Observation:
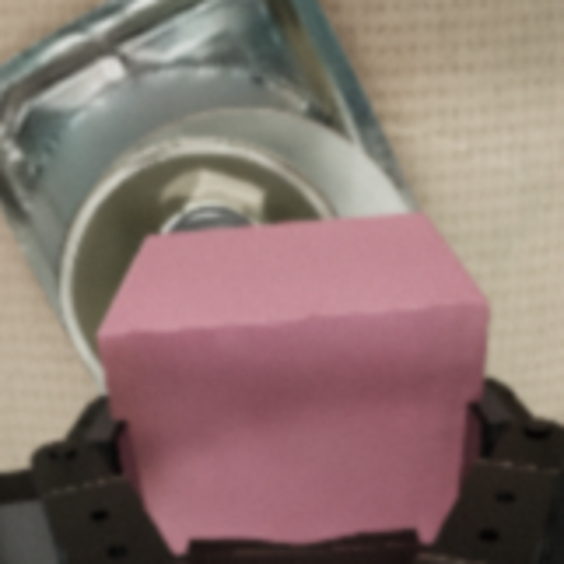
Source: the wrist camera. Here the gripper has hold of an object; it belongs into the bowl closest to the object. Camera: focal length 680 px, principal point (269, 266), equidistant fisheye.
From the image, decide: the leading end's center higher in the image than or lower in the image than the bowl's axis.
Higher
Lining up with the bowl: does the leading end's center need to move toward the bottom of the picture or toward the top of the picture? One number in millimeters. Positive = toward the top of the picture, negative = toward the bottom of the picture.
-16.9
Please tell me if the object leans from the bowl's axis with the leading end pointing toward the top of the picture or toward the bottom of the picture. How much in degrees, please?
8 degrees up
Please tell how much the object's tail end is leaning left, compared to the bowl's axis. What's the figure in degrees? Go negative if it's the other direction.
0
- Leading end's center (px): (291, 346)
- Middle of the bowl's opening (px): (204, 291)
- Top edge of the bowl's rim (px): (201, 150)
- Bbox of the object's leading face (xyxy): [142, 210, 425, 458]
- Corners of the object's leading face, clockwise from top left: (142, 228), (425, 210), (418, 443), (177, 458)
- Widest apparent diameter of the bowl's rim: 275 px
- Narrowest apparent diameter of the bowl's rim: 263 px
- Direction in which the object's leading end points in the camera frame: [0.00, -0.36, 0.93]
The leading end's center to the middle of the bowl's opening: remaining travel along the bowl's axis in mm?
Unclear at this size: probably 91 to 122 mm. A closer look would settle it.
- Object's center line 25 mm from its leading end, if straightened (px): (295, 382)
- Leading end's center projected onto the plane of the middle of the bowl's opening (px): (281, 253)
